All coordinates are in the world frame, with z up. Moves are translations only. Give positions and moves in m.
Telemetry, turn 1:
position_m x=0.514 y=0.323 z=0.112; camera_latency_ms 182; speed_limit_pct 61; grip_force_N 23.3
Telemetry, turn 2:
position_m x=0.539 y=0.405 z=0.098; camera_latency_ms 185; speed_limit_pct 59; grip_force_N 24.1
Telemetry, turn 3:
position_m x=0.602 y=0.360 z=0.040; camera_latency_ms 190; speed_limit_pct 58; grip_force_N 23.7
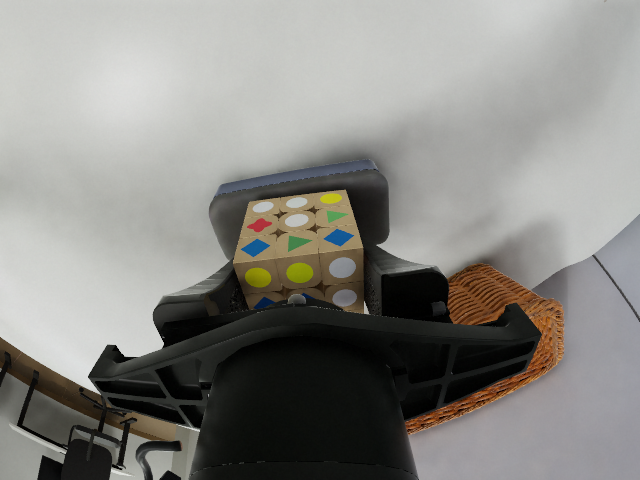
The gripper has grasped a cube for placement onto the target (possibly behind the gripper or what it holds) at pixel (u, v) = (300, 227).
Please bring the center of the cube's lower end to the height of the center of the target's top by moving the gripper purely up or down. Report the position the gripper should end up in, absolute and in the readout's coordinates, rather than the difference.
x=0.602 y=0.360 z=0.034
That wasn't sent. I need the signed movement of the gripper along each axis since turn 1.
x=0.088 y=0.037 z=-0.072
